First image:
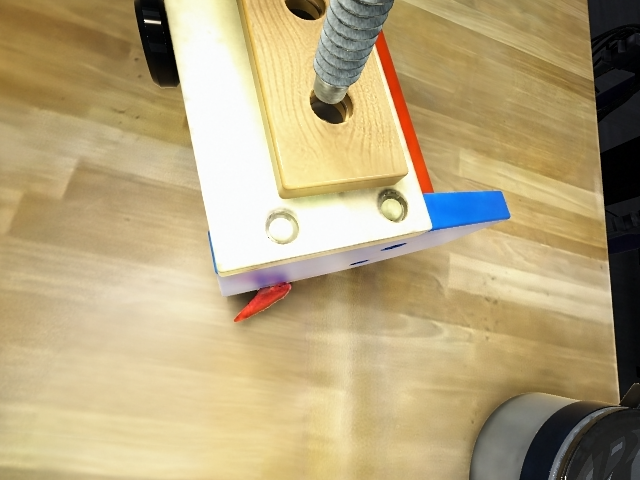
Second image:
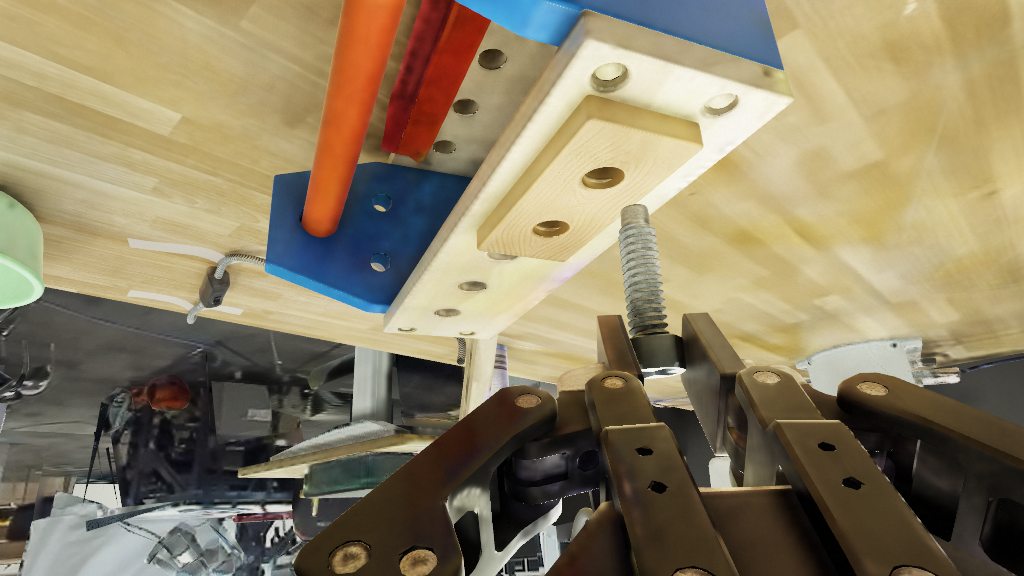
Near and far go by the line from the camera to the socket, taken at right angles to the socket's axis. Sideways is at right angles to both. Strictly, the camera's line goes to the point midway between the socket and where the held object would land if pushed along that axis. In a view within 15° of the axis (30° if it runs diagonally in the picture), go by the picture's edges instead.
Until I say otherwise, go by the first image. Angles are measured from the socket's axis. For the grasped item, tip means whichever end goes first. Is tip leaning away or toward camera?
toward

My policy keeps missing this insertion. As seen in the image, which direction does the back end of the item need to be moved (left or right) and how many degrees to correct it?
Right, 3 degrees

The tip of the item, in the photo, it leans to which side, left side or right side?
right

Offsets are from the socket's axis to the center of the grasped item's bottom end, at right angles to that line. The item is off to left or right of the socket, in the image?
Left

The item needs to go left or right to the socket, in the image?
Right

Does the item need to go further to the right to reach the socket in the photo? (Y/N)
Y

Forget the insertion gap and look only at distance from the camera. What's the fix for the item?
Move it away from the camera.
